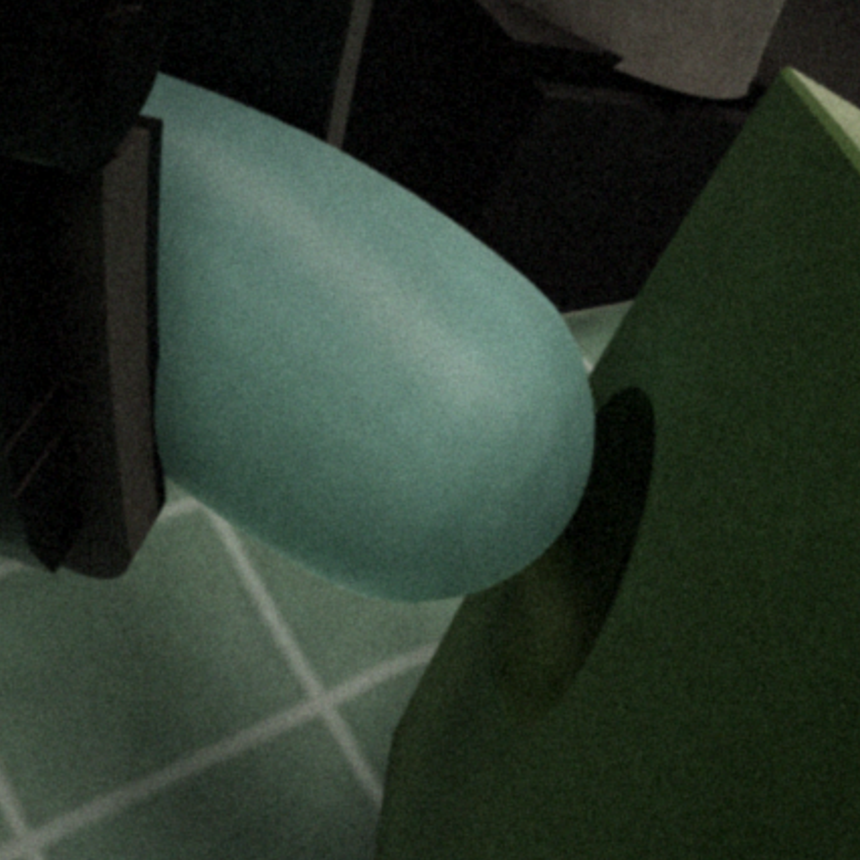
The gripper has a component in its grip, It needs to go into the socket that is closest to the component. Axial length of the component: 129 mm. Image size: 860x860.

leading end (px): (560, 520)
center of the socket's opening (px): (568, 553)
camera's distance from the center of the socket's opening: 8.6 cm
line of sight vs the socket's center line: 74 degrees
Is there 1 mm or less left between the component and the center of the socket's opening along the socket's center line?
yes
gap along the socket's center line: 1 mm
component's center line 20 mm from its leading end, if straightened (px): (354, 442)
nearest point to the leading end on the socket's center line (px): (559, 550)
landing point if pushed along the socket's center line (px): (569, 524)
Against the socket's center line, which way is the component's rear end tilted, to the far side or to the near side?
near side
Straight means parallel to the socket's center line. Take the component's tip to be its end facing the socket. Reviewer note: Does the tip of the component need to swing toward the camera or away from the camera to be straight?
The tip needs to swing 3° toward the camera.
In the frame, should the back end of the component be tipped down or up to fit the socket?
down
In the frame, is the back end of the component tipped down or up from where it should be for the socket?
up
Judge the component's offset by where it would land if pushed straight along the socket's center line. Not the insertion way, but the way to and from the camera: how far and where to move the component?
3 mm closer to the camera
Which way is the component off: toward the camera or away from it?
Away from the camera, 3 mm.
